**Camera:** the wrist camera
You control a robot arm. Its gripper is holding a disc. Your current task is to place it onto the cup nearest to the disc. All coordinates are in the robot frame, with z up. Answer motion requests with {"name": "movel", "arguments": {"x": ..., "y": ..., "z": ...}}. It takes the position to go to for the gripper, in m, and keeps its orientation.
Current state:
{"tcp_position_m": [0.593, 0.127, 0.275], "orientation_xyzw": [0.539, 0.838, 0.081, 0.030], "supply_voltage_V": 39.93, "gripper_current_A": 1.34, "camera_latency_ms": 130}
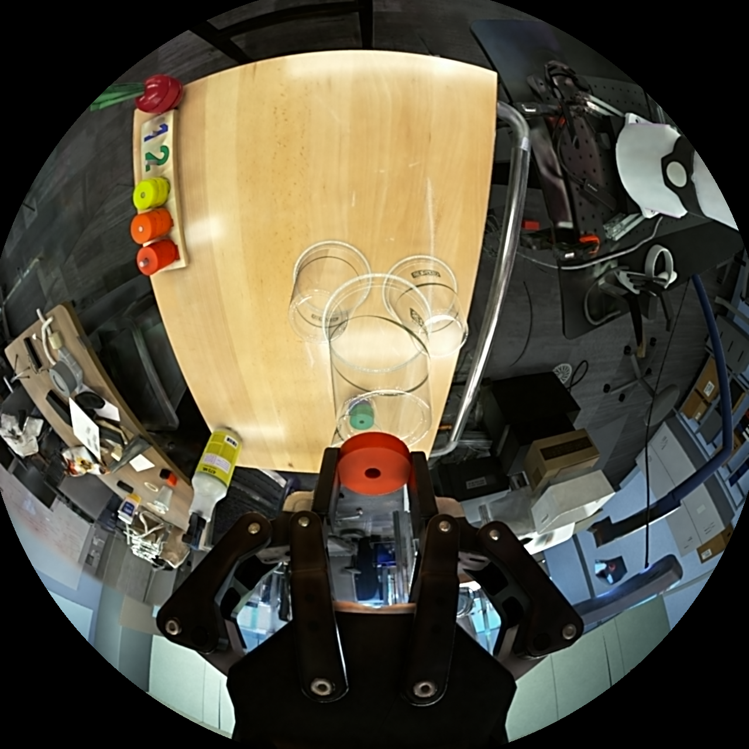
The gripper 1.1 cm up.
{"name": "movel", "arguments": {"x": 0.593, "y": 0.127, "z": 0.286}}
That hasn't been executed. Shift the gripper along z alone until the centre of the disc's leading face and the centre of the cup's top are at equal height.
{"name": "movel", "arguments": {"x": 0.593, "y": 0.127, "z": 0.257}}
